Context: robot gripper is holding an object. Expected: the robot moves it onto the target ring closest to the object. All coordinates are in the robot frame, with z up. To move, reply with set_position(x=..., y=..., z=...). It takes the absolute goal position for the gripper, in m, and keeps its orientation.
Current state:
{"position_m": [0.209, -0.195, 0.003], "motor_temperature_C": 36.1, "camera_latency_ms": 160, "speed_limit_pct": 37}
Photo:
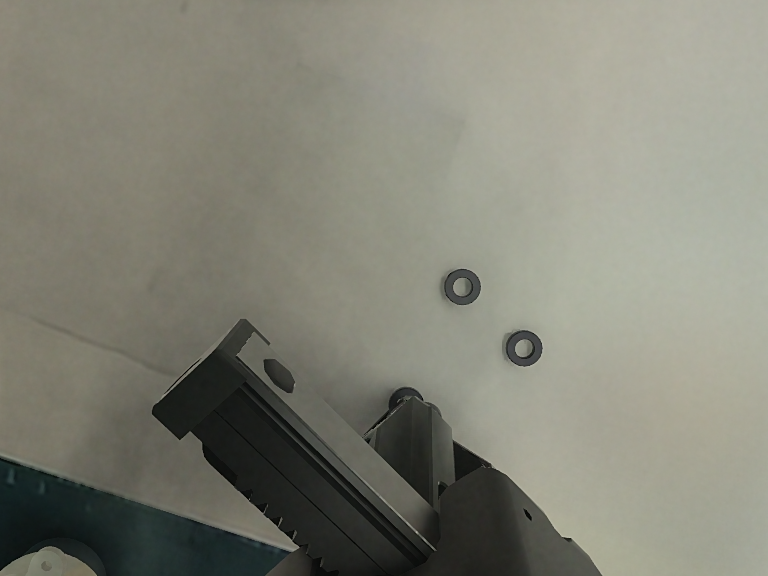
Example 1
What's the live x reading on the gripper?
0.209

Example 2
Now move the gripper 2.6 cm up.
set_position(x=0.209, y=-0.195, z=0.029)
